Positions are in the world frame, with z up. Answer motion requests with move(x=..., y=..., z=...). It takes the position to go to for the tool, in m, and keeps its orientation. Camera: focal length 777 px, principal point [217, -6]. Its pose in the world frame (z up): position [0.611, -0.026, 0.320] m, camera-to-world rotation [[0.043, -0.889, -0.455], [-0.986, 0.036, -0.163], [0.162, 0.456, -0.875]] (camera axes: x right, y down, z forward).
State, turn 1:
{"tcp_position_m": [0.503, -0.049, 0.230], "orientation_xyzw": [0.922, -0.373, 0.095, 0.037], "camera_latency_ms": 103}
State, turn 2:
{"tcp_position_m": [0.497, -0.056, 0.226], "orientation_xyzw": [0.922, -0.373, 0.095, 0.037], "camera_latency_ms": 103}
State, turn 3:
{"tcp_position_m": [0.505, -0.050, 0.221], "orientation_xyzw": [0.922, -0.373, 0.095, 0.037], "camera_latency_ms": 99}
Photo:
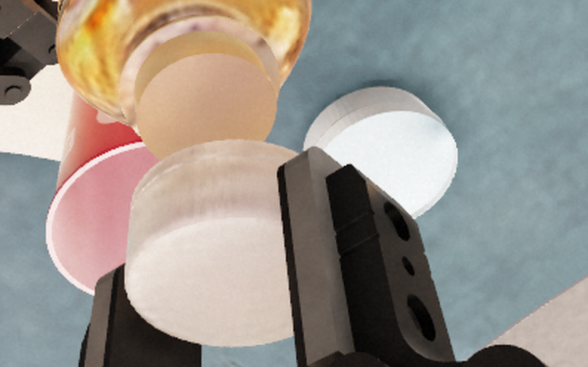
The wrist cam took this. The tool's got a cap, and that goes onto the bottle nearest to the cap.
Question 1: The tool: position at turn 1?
[0.503, -0.049, 0.230]

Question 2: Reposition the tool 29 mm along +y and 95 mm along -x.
move(x=0.410, y=-0.021, z=0.221)

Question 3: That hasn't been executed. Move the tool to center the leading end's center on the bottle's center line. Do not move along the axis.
move(x=0.505, y=-0.050, z=0.221)
